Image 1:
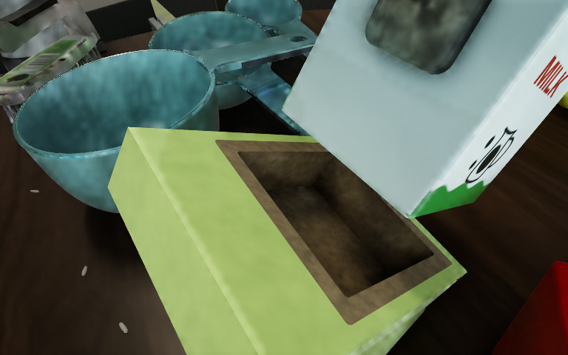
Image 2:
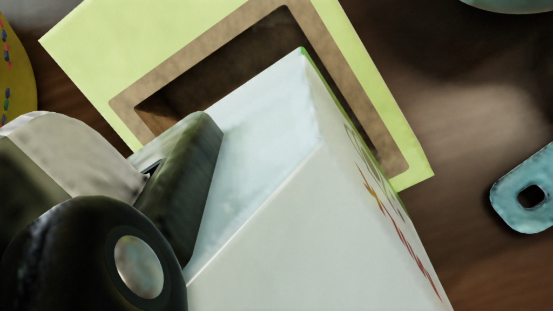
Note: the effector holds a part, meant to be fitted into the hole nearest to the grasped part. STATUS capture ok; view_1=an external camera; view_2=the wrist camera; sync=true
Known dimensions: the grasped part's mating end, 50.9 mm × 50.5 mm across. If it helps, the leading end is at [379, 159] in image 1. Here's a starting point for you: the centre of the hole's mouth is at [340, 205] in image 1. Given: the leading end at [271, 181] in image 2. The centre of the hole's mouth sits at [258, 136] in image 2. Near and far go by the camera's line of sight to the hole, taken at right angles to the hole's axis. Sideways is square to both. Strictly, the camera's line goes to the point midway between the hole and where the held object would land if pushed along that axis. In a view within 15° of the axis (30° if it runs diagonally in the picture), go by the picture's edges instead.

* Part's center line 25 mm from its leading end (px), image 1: [426, 88]
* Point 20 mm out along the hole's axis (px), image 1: [377, 159]
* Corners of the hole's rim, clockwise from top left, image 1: [235, 151], [336, 151], [434, 254], [346, 298]
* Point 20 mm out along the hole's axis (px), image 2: [246, 168]
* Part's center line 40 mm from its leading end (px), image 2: [266, 293]
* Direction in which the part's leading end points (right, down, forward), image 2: [0.01, -0.42, 0.91]
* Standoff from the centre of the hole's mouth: 17.8 mm
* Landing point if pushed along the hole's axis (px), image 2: [278, 151]
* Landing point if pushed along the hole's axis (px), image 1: [348, 198]
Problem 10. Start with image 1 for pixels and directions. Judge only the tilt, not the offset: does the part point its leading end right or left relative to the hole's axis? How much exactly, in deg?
Right, 5°
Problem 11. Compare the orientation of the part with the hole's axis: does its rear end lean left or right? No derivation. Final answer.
Left
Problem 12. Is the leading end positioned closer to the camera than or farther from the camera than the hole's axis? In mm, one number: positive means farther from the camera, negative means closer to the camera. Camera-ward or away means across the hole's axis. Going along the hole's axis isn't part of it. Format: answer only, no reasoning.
7.6
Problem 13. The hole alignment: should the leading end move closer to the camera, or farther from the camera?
Closer
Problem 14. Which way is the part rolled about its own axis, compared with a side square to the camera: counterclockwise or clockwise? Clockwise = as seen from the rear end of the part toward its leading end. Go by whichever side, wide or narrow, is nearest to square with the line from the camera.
Clockwise
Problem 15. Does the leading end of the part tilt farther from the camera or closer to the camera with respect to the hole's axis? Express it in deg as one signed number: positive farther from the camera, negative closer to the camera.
-4
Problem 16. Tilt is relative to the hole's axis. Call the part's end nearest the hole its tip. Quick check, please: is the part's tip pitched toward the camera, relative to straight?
Yes
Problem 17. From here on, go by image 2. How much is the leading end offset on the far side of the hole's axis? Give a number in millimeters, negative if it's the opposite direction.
2.9
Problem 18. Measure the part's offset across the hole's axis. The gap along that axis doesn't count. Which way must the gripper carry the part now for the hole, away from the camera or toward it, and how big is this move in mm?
Toward the camera, 2.9 mm.
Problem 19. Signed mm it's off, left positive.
-7.0 mm
